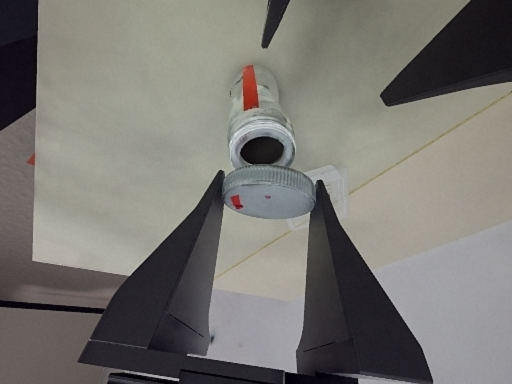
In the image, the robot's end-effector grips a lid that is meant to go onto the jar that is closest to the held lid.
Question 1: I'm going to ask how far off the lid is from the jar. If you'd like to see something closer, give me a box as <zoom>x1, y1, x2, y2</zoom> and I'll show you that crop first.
<zoom>170, 90, 320, 240</zoom>
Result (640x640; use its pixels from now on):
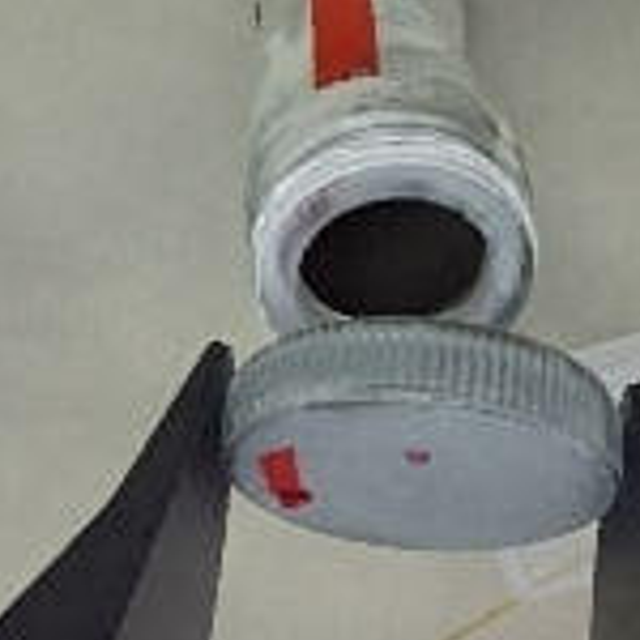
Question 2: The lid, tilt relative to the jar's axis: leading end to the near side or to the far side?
Near side
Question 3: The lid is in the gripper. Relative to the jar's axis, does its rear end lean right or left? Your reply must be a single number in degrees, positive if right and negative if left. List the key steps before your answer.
Leading end at [420, 420]
10 mm back along its center line: [415, 488]
If it were straight, that would be at [429, 476]
The difference has a component of 15.4 px left
At about 7.68 px/mm, that's 15.4 / 7.68 = 2.0 mm
Its rear end leans asin(2.0 / 10) = 12° that way, so its leading end points right
=> -12
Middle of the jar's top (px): [396, 287]
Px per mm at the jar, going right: 6.3
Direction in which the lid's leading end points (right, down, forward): [0.10, -0.90, 0.43]
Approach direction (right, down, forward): [-0.06, -0.74, 0.67]
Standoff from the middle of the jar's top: 29.1 mm
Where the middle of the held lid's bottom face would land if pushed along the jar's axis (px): [401, 288]
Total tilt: 19°
